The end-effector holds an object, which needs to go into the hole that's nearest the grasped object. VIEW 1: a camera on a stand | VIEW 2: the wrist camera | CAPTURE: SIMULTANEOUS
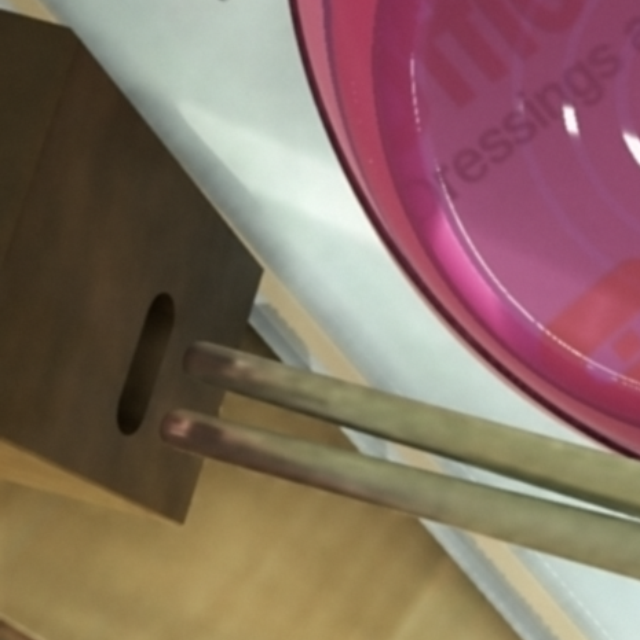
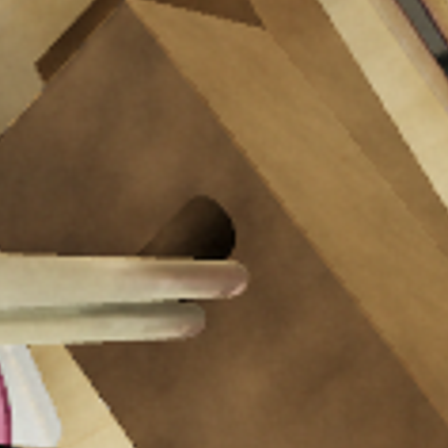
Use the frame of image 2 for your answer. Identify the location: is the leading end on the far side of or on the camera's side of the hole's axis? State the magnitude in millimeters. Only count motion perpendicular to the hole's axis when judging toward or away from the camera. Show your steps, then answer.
Image 2: leading end at (215, 299), hole at (181, 256)
Image 1: leading end at (176, 391), hole at (146, 363)
Let g be the gap along the axis, d the offset away from image 2's camera, and s the offset downward in image 2
s ≈ 4.5 mm
In image 2 it looks -4.1 mm out along the axis: 0.52 g + 0.85 d - 0.01 s = -4.1
In image 1 it looks 3.2 mm out along the axis: 0.94 g + 0.26 d - 0.2 s = 3.2
Solving: g = 6.8 mm, d = -9.0 mm
Final answer: 9.0 mm to the camera's side
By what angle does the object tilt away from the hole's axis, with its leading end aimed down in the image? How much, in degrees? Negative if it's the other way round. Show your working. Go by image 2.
Leading end at (215, 299)
30 mm back along its center line: (73, 300)
If it were straight, that would be at (61, 290)
The difference has a component of 8.7 px down in the image
At about 10.16 px/mm, that's 8.7 / 10.16 = 0.9 mm
Its rear end leans asin(0.9 / 30) = 2° that way, so its leading end points up in the image
Final answer: -2
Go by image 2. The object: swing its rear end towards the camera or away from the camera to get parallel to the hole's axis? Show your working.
If it were straight, the object would be seen about 31° from end-on
It's seen about 28° from end-on
Its rear end leans 31 - 28 = 3° towards the camera, so its leading end points away from the camera
Final answer: Away
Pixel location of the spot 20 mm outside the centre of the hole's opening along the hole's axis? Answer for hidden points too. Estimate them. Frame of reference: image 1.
(336, 415)
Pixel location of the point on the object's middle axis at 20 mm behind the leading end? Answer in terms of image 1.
(375, 446)
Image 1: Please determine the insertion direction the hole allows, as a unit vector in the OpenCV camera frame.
[-0.97, -0.26, 0.00]
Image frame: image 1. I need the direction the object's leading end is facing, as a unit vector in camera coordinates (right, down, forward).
[-0.96, -0.27, 0.06]
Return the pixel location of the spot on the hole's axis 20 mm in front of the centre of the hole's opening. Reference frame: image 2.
(84, 248)
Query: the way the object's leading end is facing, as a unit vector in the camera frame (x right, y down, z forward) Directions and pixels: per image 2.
[0.58, -0.02, 0.82]
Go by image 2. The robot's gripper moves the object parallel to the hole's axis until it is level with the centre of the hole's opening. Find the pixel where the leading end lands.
(246, 301)
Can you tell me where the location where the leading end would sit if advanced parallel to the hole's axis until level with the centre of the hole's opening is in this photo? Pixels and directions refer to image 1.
(106, 372)
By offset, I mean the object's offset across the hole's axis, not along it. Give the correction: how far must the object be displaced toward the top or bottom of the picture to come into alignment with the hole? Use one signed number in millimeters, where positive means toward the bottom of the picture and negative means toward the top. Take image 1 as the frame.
-1.8 mm
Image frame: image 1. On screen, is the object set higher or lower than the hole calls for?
lower
